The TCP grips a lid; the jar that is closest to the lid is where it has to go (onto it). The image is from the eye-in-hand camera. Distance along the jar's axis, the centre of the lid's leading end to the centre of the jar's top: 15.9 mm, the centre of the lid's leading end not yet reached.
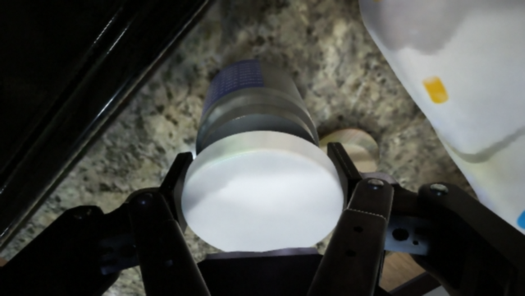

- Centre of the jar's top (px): (259, 170)
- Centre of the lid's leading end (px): (262, 192)
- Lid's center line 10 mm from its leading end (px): (262, 211)
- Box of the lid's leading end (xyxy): [184, 130, 339, 238]
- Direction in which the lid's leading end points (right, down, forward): [-0.01, -0.63, 0.78]
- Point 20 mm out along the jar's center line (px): (262, 198)
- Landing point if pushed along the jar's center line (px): (260, 171)
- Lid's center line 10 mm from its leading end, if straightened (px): (263, 208)
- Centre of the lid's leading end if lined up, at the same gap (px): (261, 192)
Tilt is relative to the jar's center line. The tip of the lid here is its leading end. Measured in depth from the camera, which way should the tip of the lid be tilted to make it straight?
Away from the camera
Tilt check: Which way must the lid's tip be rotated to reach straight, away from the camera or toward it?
The tip must be rotated 8° away from the camera.
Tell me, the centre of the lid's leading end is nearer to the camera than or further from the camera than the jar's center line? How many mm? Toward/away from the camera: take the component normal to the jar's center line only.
Further, 0.4 mm
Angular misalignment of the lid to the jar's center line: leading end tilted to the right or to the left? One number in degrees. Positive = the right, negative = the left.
3
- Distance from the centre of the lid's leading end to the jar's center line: 0.4 mm
